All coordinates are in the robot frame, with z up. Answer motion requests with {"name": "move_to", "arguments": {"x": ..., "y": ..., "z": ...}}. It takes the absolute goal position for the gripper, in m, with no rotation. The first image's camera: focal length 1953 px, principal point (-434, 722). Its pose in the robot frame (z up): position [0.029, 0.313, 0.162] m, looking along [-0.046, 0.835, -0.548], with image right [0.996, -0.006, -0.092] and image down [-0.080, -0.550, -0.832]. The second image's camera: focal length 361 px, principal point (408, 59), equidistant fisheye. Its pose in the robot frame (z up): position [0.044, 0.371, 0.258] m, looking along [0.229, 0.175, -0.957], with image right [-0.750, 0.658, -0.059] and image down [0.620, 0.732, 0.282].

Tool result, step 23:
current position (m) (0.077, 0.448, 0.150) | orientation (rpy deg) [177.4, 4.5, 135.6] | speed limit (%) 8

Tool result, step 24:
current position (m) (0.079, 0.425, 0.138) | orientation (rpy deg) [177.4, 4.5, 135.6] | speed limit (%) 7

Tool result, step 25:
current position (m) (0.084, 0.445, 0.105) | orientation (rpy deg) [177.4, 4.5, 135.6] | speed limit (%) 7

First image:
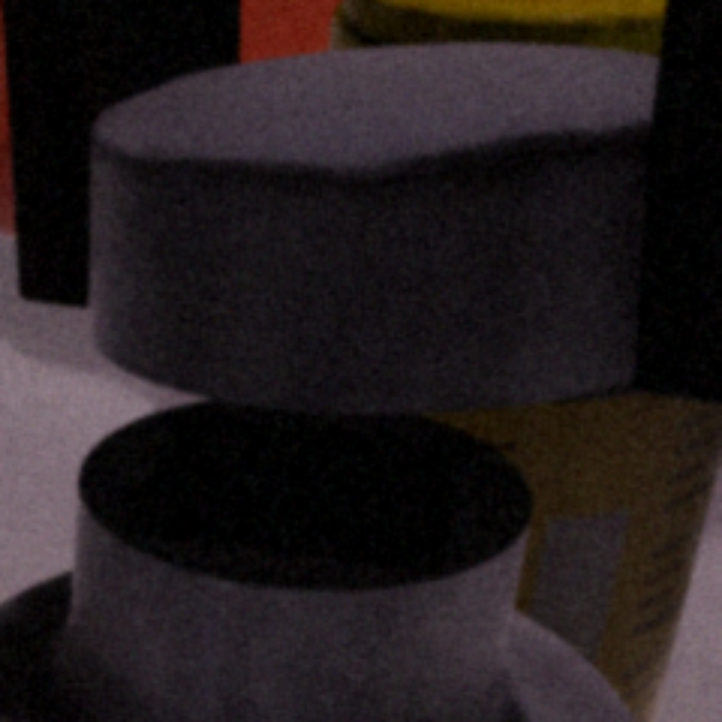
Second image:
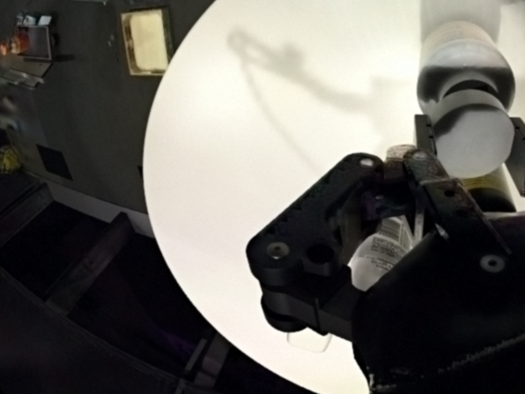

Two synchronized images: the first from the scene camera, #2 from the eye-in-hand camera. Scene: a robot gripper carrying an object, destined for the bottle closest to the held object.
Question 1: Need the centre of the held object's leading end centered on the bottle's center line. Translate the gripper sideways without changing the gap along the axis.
{"name": "move_to", "arguments": {"x": 0.079, "y": 0.444, "z": 0.105}}
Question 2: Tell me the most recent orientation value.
[177.4, 4.5, 135.6]
